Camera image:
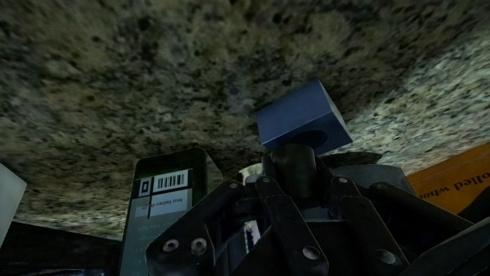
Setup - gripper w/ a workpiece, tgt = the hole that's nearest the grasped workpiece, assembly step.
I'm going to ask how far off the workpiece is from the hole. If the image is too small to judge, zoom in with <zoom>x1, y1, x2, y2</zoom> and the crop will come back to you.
<zoom>230, 80, 370, 220</zoom>
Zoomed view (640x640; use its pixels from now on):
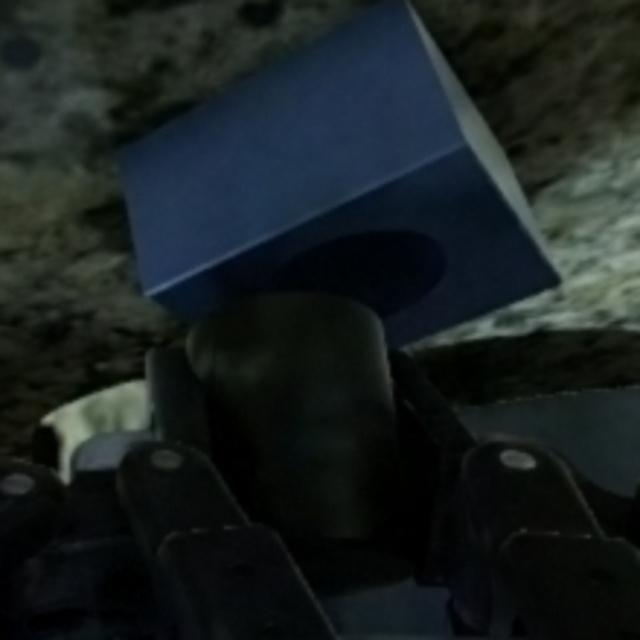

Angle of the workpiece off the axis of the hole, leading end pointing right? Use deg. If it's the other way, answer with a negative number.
8

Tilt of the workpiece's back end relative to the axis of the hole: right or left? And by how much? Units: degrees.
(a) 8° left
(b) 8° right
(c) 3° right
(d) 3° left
a

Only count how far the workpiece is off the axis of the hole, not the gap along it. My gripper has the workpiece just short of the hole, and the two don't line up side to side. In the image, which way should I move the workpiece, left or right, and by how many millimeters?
Right, 12.8 mm

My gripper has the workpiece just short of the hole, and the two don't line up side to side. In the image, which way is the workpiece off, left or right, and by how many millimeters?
Left, 12.8 mm

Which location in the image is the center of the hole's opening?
(351, 285)

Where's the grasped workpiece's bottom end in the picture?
(283, 339)

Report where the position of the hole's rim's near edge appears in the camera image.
(340, 237)

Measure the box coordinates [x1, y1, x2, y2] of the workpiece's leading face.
[187, 291, 381, 379]

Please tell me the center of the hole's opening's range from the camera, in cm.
16.9 cm

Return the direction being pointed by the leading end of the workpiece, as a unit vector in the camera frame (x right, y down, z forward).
[0.02, -0.86, 0.52]

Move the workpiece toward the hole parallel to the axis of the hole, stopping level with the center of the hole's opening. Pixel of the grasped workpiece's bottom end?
(272, 298)
